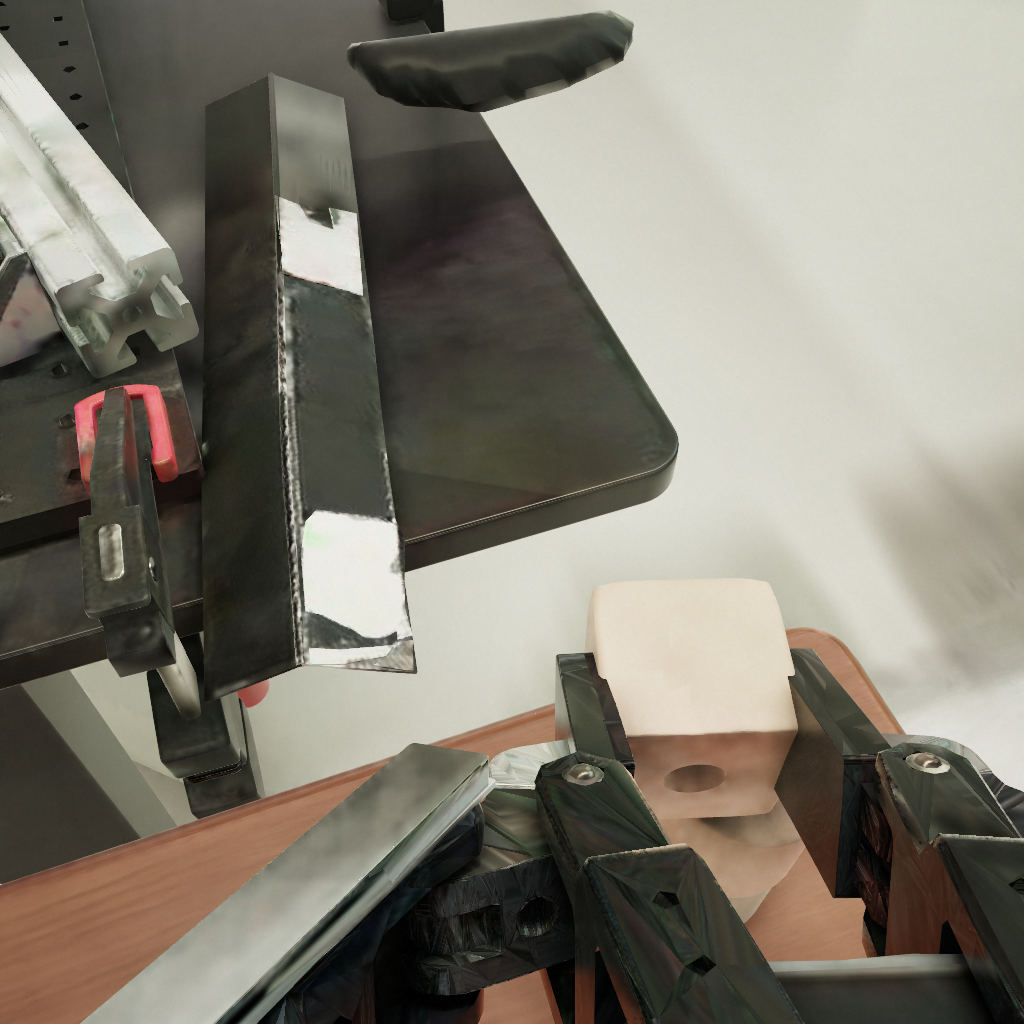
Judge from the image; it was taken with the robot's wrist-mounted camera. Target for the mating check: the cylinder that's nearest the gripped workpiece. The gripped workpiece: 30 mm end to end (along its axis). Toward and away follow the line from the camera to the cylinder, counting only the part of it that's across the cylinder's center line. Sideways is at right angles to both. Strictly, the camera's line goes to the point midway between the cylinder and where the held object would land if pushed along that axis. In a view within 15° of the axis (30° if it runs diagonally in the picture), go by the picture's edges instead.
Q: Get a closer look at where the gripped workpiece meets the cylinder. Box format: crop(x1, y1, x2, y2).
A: crop(460, 514, 970, 1024)
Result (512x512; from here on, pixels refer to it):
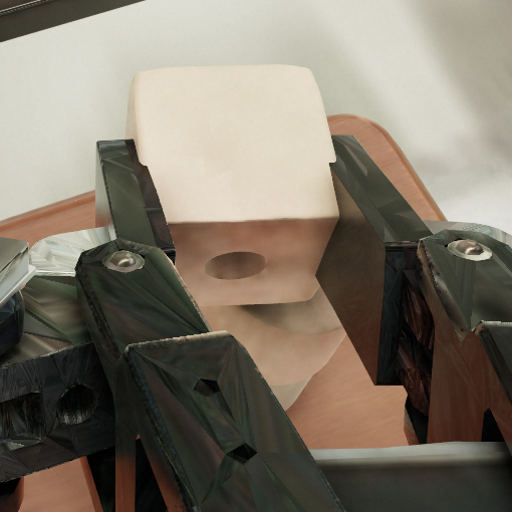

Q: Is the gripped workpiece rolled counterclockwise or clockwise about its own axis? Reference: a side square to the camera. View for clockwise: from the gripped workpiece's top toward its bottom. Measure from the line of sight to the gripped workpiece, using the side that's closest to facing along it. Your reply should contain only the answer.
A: Counterclockwise

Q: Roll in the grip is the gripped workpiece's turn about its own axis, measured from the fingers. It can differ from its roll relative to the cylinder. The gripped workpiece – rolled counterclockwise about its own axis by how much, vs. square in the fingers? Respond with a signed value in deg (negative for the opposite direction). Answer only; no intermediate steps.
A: 0

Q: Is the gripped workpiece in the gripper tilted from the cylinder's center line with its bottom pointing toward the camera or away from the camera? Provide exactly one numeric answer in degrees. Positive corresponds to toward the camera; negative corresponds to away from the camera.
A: 2

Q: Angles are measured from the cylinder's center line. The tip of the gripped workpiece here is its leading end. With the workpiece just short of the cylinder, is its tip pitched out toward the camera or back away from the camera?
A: Out toward the camera

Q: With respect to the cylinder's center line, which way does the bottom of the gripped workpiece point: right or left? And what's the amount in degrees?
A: Right, 1°

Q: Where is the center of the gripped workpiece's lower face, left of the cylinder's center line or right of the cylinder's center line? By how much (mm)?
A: Left, 14 mm

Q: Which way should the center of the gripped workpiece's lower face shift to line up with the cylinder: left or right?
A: Right

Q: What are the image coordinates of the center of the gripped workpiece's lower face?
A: (212, 230)

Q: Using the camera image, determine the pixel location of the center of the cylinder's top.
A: (294, 251)

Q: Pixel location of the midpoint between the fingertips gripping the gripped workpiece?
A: (221, 191)

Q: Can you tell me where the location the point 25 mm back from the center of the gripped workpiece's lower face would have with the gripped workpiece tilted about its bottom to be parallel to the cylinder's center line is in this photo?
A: (232, 160)

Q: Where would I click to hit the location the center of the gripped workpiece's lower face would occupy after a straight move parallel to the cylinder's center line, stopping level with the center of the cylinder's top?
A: (211, 235)

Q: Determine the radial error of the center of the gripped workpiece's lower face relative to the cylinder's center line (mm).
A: 14 mm
